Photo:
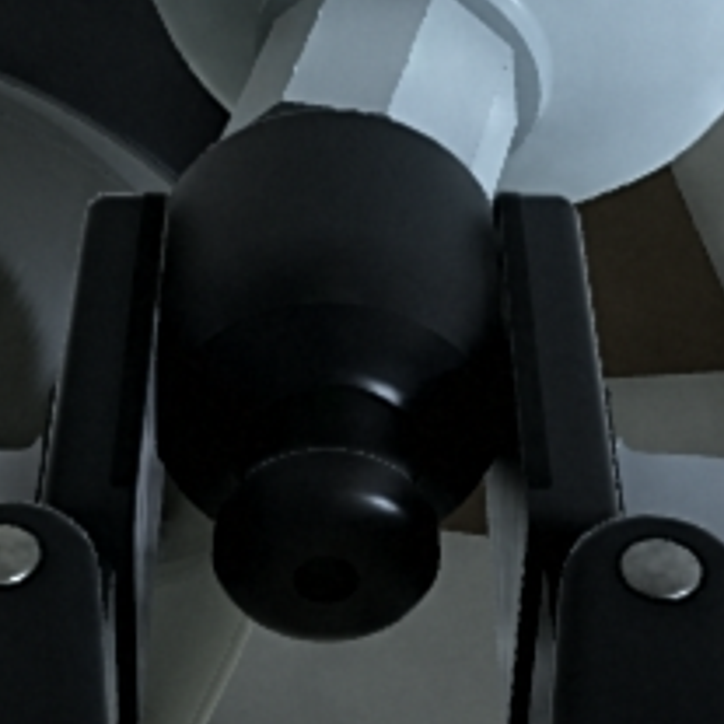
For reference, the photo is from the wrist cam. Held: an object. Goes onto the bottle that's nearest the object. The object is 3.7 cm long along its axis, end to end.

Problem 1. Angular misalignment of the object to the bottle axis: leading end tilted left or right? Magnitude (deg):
12.7° left
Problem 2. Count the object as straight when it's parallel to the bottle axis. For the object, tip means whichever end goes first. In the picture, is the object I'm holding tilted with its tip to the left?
Yes
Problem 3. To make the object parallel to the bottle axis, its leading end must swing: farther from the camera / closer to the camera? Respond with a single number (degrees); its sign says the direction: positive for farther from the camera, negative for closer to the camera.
-13.6
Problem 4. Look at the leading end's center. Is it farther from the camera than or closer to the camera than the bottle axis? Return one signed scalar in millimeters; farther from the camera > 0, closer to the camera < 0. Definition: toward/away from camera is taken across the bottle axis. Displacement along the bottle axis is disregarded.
0.0
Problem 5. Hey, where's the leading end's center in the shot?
x=328, y=243
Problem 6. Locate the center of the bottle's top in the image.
x=345, y=200
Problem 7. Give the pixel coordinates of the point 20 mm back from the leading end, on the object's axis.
x=327, y=411
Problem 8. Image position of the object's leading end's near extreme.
x=372, y=106
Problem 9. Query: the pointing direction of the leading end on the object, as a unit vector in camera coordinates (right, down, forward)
[-0.01, -0.54, 0.84]
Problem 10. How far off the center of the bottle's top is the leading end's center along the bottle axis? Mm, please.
4.8 mm
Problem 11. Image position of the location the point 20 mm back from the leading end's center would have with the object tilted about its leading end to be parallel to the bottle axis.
x=253, y=435
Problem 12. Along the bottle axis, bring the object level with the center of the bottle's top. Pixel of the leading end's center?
x=345, y=200
